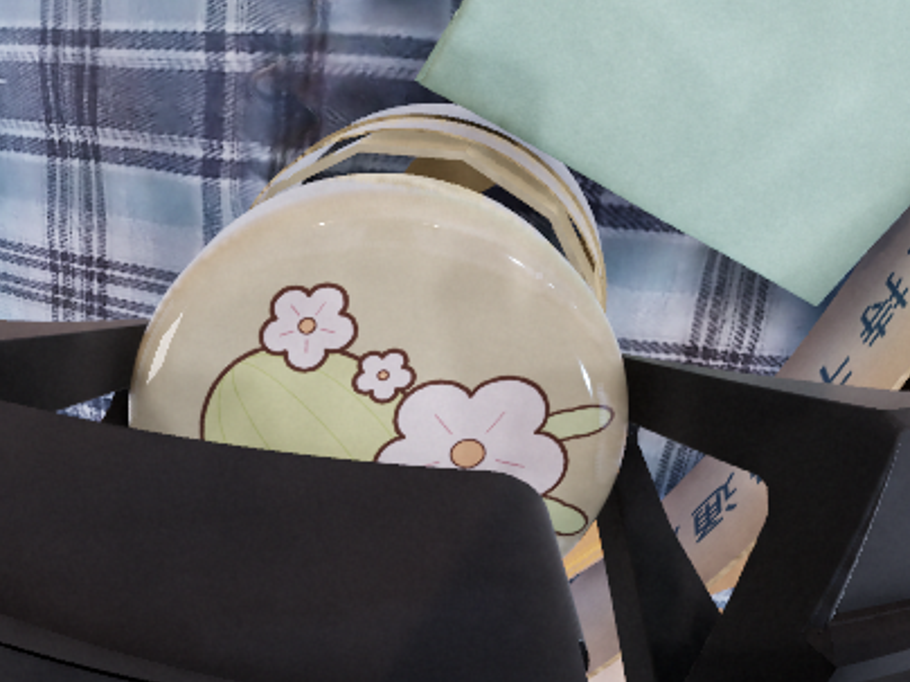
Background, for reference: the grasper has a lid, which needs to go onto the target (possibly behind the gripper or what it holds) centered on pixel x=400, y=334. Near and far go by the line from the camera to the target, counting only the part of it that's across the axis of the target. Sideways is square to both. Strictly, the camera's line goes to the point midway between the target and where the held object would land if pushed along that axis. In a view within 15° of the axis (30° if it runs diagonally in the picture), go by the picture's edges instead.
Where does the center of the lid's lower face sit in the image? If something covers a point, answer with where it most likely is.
(378, 399)

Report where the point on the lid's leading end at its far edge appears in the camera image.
(296, 562)

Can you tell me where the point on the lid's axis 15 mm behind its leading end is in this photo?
(378, 444)

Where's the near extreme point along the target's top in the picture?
(483, 161)

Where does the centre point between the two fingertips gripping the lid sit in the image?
(378, 374)

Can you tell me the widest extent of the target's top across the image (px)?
379

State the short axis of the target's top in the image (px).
342

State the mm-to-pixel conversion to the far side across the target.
5.1

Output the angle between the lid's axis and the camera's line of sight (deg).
26

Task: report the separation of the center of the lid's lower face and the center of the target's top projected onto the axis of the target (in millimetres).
13

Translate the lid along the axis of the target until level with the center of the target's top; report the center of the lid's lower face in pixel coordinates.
(395, 365)

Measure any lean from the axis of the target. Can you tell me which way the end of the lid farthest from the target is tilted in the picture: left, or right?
Right

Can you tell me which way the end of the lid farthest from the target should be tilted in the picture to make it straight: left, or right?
Left

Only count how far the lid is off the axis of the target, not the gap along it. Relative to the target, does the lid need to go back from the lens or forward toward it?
Forward toward the lens, 6 mm.

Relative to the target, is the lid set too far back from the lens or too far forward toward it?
Too far back from the lens, 6 mm.

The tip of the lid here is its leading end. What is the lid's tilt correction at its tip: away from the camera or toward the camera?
The tip needs 9° toward the camera.

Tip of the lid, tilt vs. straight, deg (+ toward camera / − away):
-9°

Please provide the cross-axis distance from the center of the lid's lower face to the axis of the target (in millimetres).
6
